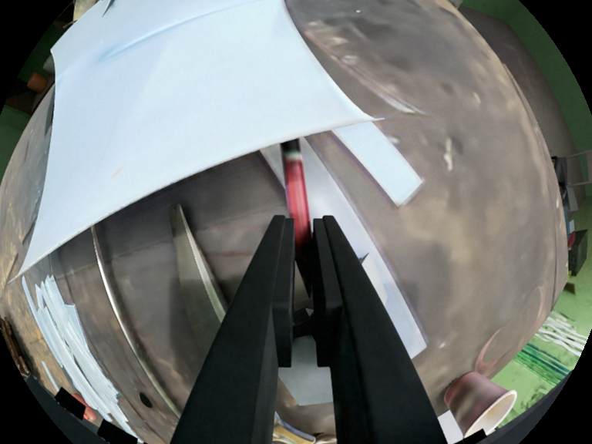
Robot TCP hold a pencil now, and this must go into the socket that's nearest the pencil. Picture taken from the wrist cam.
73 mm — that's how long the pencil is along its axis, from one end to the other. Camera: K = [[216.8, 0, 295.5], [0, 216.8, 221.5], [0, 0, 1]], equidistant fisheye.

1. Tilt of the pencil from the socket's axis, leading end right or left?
left
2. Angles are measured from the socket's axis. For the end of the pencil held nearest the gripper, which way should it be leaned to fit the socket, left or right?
left
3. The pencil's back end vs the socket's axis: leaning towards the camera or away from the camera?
towards
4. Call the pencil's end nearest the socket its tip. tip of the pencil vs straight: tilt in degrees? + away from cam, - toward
+7°
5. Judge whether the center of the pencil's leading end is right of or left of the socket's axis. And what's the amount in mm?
6.9 mm right
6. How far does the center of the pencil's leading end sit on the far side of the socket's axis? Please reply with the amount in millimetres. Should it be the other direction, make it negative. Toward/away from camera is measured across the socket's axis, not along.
8.2
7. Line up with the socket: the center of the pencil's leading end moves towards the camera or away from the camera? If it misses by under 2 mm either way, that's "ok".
towards
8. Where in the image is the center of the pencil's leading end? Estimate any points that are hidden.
[309, 298]
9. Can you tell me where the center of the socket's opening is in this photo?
[297, 317]
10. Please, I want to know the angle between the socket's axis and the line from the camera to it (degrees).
69
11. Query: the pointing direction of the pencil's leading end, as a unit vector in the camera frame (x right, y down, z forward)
[0.13, 0.99, 0.04]
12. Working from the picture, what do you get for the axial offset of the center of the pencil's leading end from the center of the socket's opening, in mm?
1.6
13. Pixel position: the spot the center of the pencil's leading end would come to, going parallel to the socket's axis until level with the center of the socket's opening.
[311, 301]
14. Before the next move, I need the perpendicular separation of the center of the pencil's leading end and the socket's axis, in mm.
10.7
